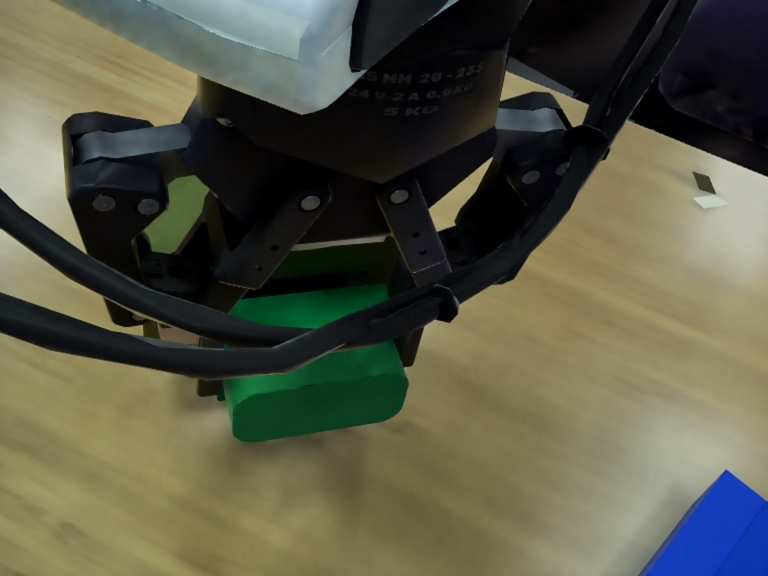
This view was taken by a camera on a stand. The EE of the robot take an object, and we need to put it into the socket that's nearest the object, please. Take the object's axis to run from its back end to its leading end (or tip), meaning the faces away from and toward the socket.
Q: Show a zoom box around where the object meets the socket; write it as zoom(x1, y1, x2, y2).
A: zoom(50, 140, 470, 560)
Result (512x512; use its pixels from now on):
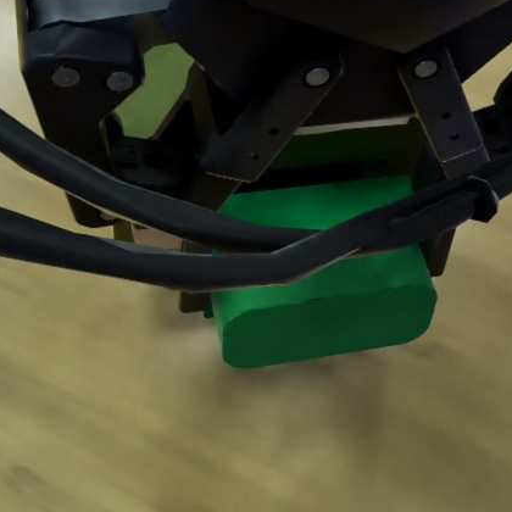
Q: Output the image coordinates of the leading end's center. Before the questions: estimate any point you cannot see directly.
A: [300, 221]
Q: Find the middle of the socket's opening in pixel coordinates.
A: [277, 203]
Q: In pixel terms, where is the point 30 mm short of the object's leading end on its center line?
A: [324, 301]
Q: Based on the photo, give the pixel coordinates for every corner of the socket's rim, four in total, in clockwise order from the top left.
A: [168, 178], [388, 158], [372, 224], [167, 246]
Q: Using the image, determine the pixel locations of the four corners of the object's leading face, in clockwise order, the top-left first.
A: [193, 198], [409, 174], [395, 242], [193, 268]
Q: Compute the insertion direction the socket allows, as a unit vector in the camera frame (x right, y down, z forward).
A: [-0.25, -0.77, 0.59]
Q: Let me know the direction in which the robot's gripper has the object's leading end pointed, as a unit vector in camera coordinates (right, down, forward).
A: [-0.28, -0.72, 0.64]
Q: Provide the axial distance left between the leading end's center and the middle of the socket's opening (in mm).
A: 8.7 mm
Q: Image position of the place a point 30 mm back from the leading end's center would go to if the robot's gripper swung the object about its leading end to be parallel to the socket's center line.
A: [321, 306]
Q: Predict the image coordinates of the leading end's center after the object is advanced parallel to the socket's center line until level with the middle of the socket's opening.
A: [295, 199]
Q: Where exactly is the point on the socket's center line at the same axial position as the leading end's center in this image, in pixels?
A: [282, 226]
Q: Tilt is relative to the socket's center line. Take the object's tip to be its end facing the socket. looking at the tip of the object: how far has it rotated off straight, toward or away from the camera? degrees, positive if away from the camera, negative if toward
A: +3.9°
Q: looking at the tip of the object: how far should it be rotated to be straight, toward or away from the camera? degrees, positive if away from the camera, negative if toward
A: -3.9°
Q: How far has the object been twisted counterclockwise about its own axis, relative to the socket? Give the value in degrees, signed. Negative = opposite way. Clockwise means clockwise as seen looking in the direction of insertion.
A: 0.6
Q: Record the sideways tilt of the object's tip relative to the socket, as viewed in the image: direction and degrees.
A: Left, 1.7°
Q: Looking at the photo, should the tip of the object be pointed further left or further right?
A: It should be pointed further right.
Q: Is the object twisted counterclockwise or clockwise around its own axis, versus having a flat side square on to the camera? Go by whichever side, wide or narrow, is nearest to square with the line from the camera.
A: Clockwise
